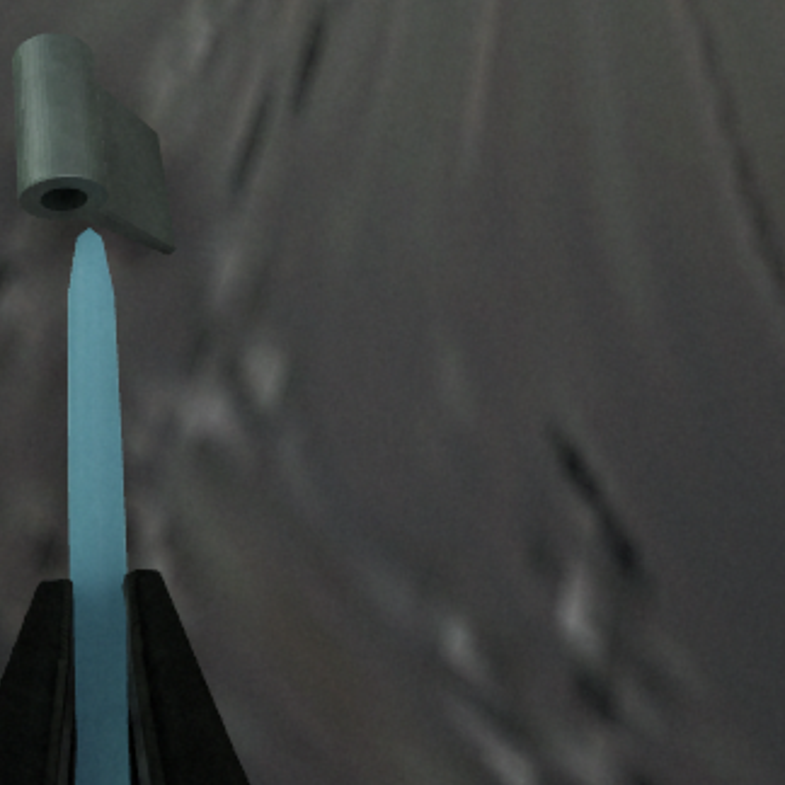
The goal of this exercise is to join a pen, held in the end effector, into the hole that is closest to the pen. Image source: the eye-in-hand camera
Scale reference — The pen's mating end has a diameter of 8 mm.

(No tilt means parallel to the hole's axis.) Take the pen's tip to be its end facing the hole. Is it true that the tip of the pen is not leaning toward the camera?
No
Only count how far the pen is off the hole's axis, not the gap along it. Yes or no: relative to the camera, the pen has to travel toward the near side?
Yes
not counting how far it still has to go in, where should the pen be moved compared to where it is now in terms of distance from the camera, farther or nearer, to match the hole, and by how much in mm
nearer, 1.6 mm
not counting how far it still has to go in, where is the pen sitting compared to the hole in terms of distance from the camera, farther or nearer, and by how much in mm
farther, 1.6 mm
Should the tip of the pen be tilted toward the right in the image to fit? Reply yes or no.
no
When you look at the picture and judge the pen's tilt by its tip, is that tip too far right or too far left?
The tip is too far right.
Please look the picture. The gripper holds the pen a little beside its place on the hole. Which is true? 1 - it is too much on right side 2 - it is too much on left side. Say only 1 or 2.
1
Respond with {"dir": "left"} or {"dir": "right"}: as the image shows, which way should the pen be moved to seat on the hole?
{"dir": "left"}
